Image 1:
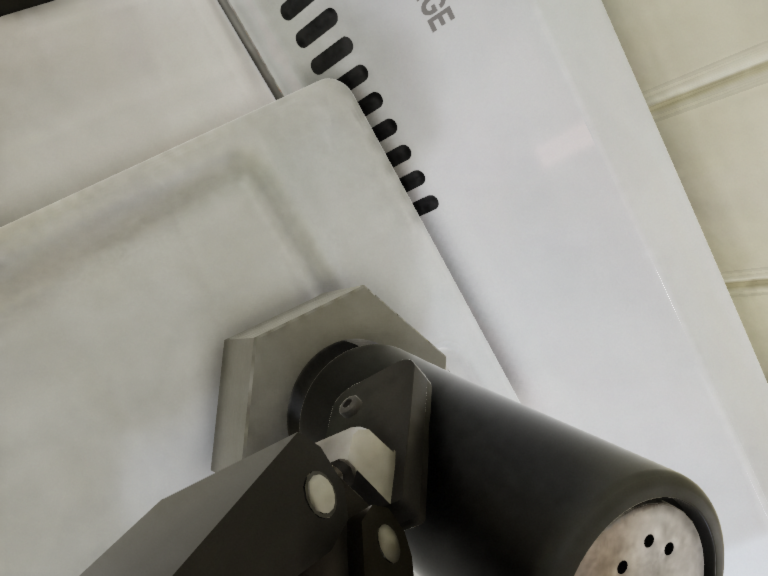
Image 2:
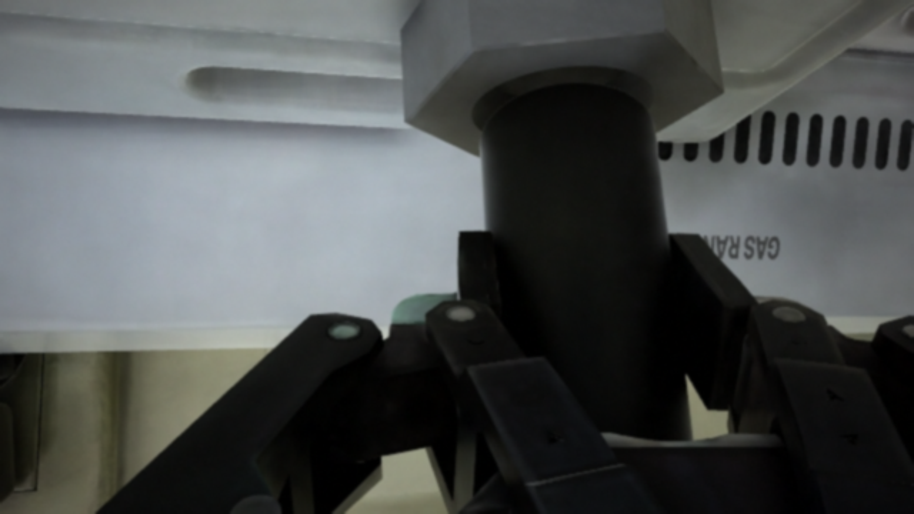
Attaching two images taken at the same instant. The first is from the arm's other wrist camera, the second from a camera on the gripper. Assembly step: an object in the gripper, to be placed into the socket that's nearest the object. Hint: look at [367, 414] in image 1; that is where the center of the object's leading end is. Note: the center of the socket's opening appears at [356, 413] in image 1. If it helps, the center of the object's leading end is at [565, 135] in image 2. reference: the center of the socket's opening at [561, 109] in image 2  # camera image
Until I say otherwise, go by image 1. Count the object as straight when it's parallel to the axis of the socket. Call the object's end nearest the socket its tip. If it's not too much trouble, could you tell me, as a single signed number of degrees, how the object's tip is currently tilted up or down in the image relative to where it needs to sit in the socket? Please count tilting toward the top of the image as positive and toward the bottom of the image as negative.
+13°
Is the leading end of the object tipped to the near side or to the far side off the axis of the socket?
far side
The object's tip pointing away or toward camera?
away
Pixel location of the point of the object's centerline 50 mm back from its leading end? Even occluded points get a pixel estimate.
[466, 486]
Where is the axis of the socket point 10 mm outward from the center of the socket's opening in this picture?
[374, 416]
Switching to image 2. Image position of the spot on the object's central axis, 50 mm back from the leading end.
[582, 330]
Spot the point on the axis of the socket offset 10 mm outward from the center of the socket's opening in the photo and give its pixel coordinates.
[565, 148]
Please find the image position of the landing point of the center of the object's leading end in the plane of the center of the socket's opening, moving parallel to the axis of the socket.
[563, 109]
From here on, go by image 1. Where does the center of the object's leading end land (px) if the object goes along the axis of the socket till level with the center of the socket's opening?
[355, 412]
